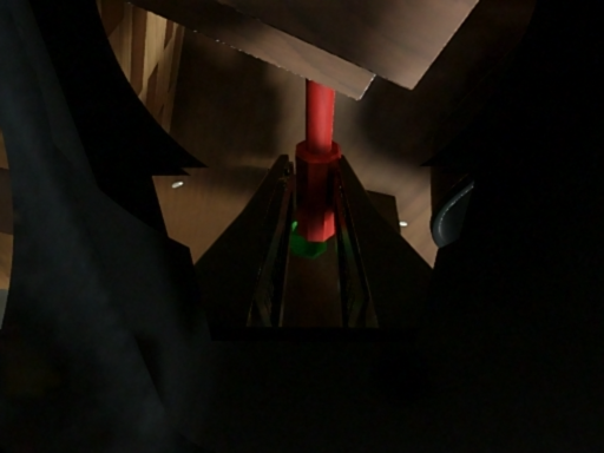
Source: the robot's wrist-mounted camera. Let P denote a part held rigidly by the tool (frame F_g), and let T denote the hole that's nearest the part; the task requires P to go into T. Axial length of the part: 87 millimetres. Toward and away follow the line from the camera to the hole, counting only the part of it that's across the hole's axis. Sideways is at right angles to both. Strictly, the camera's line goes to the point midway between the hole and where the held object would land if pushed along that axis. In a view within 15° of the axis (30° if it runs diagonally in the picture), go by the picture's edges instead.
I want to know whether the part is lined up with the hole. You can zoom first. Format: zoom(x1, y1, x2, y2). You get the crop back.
zoom(270, 100, 440, 270)
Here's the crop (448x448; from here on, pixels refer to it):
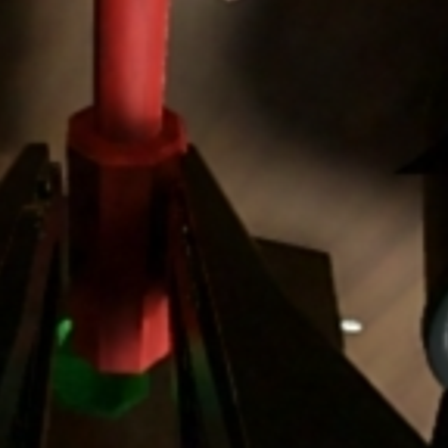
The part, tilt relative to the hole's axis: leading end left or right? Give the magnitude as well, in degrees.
Right, 17°
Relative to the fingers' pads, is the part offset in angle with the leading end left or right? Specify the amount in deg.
Left, 1°
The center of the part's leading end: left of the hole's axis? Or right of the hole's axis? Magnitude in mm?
Right, 2 mm
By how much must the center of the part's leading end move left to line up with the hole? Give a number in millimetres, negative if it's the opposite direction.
2
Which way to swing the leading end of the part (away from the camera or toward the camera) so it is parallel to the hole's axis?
Away
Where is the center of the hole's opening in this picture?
[91, 363]
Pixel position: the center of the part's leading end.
[119, 340]
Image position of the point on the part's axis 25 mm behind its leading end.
[123, 201]
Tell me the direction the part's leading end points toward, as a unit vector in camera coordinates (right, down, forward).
[0.00, 0.71, 0.71]
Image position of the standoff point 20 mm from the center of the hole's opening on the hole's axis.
[129, 280]
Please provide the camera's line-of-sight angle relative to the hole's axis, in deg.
38°
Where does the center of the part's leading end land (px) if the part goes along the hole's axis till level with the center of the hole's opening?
[105, 367]
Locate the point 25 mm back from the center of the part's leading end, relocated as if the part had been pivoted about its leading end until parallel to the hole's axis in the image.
[176, 224]
